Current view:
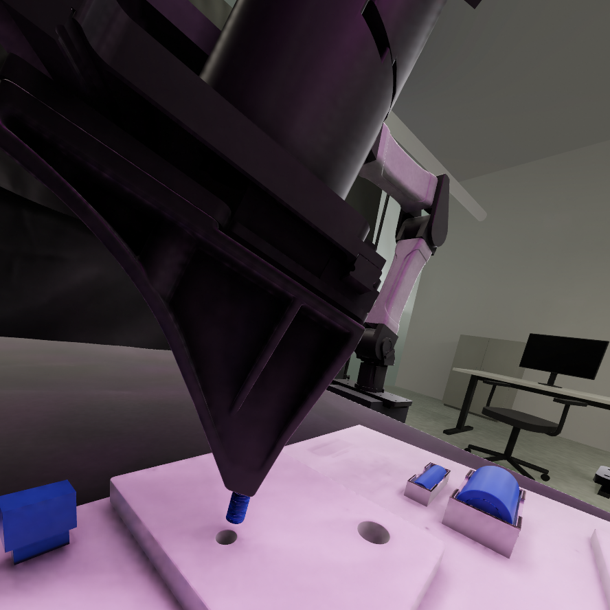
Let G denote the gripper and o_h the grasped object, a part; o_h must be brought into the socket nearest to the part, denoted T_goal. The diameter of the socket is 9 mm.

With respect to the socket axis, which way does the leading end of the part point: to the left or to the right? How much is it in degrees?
8 degrees left

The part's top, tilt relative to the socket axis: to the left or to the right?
right

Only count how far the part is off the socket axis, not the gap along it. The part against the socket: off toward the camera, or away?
away

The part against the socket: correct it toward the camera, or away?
toward the camera
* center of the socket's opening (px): (226, 536)
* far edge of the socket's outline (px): (227, 529)
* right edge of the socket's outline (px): (237, 536)
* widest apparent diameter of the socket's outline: 21 px
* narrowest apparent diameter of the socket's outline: 14 px
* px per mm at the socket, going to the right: 2.3
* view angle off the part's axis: 54 degrees
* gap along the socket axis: 8.1 mm
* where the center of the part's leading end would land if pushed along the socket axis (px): (233, 534)
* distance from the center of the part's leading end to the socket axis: 3.1 mm
